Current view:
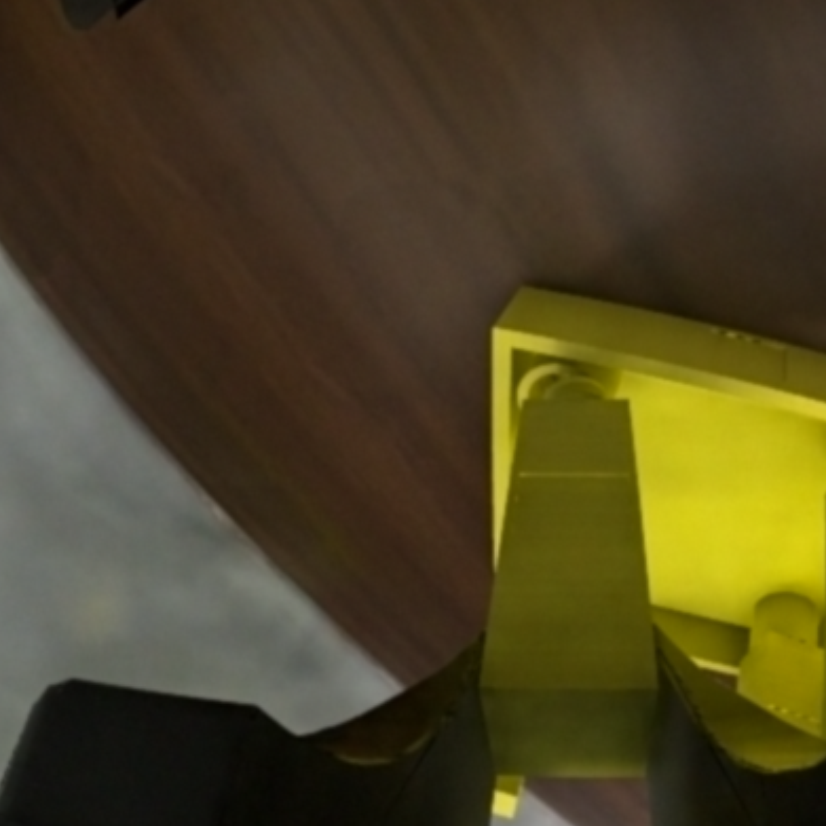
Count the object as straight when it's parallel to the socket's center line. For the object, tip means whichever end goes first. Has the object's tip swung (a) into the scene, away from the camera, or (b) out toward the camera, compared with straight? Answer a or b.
a
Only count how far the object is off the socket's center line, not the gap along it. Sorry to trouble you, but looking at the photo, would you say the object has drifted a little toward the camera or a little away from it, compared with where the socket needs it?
toward
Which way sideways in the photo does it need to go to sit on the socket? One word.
left
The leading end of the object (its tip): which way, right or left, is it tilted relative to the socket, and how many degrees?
Left, 9.9°
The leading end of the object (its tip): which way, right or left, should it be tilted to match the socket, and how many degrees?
Right, 9.9°
